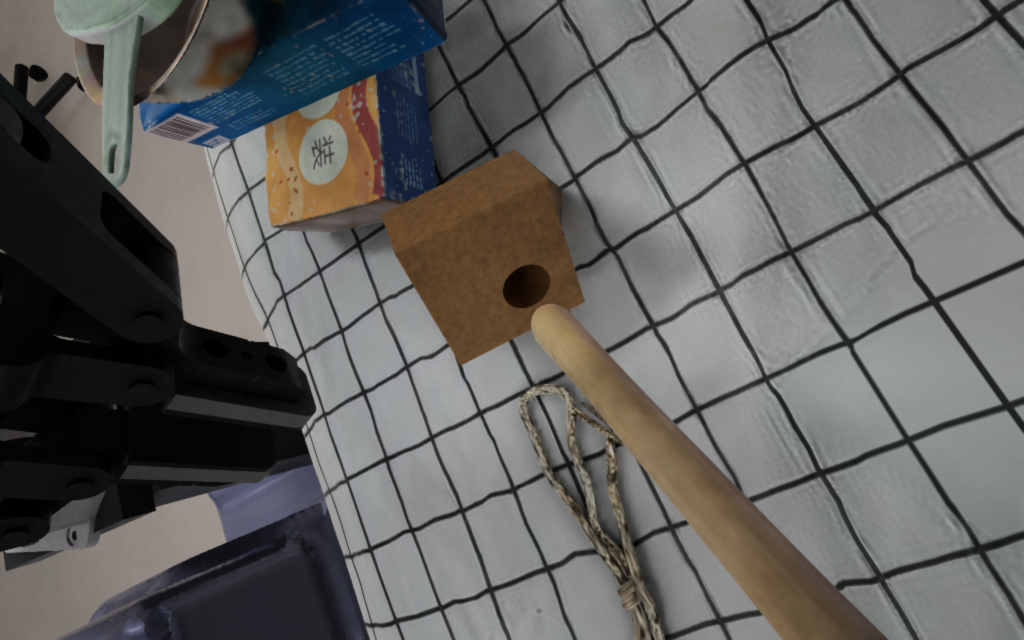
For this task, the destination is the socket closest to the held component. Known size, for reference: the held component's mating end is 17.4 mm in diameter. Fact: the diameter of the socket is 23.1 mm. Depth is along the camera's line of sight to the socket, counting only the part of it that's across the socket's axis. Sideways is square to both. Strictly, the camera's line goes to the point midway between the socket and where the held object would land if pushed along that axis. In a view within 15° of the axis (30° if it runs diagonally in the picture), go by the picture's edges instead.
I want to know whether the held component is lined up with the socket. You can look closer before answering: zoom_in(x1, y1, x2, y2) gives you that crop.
zoom_in(420, 200, 650, 430)
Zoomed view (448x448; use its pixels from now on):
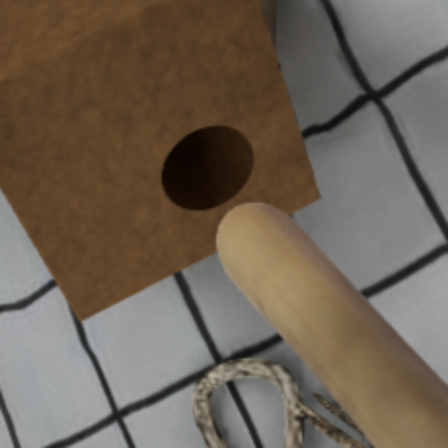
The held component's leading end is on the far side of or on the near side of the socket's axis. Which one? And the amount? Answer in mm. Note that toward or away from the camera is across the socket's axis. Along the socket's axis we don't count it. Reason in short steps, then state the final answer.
Leading end at (243, 228), socket at (208, 169)
Gap along the axis ≈ 30.1 mm
Pushed straight in, it lands at (193, 155)
Its miss has a component of 19.2 px to the near side
Scale that way ≈ 3.39 px/mm
Offset = 19.2 / 3.39 = 5.7 mm
So: near side, 5.7 mm
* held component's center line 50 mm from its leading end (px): (374, 375)
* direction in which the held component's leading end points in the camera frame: [-0.39, -0.50, 0.77]
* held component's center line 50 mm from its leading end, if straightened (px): (355, 390)
